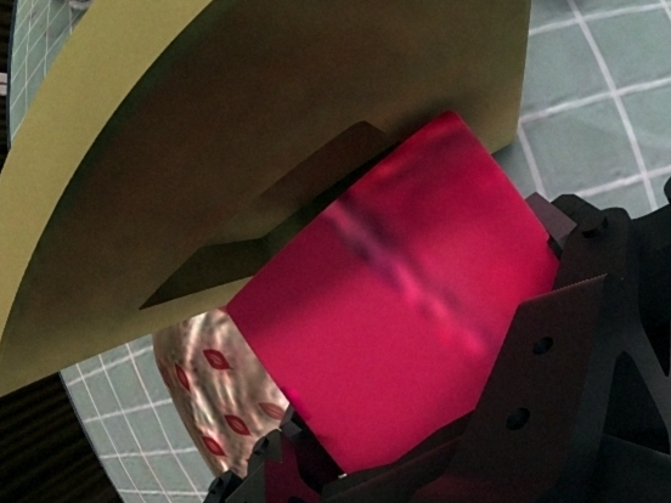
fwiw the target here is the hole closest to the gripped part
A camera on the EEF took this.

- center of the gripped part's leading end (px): (371, 215)
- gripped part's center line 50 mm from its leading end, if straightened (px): (455, 361)
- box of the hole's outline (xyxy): [135, 118, 435, 311]
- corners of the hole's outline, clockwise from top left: (135, 311), (361, 118), (435, 165), (278, 268)
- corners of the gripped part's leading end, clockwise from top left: (220, 307), (449, 104), (480, 158), (336, 270)
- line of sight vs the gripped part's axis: 78 degrees
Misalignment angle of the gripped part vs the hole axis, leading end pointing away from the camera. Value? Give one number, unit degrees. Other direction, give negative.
4
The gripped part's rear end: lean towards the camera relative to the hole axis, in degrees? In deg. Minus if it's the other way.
4
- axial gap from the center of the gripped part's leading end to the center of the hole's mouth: 6.9 mm
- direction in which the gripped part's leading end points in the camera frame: [-0.58, -0.81, -0.02]
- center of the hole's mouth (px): (301, 223)
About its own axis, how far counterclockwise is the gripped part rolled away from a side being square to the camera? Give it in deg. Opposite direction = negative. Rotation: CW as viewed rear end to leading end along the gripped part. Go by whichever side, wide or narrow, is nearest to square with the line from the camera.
16
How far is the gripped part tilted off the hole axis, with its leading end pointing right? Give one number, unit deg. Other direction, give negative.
-6
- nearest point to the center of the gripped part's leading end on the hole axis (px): (313, 244)
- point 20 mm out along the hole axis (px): (336, 285)
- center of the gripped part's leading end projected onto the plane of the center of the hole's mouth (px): (360, 195)
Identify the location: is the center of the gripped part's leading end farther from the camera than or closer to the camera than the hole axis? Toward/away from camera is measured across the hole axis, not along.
farther
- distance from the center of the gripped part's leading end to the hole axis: 19.6 mm
